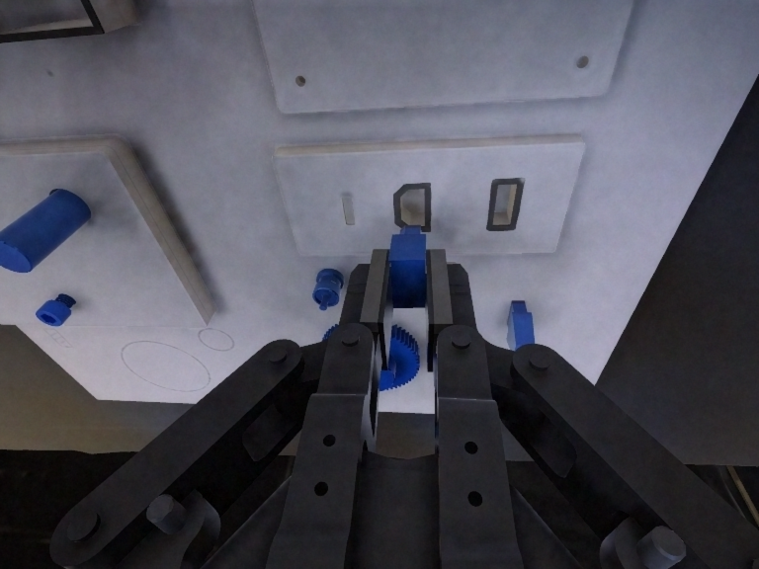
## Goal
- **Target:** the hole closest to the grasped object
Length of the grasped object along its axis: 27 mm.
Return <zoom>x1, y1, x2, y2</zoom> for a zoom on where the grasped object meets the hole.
<zoom>350, 140, 540, 330</zoom>
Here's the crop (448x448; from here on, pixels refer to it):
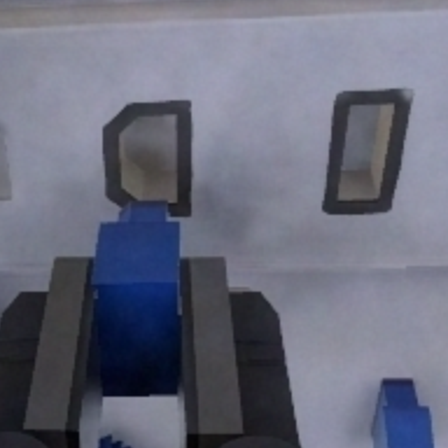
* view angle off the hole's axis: 32.2°
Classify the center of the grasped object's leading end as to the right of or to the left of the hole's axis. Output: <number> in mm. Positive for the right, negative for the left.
0
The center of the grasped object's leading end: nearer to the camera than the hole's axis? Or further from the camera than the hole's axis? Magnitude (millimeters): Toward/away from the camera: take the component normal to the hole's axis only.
6 mm further
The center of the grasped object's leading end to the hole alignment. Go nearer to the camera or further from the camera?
nearer
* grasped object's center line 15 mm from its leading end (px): (141, 295)
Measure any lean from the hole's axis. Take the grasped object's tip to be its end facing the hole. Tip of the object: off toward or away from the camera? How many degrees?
Away, 4.8°
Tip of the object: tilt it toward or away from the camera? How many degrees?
Toward, 4.8°
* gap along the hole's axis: 16 mm
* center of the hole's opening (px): (149, 162)
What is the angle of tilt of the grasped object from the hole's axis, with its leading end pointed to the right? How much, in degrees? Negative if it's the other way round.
-0.1
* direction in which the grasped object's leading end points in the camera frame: [0.09, -0.62, 0.78]
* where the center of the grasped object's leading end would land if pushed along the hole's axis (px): (147, 188)
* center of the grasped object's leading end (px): (144, 243)
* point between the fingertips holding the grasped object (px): (139, 334)
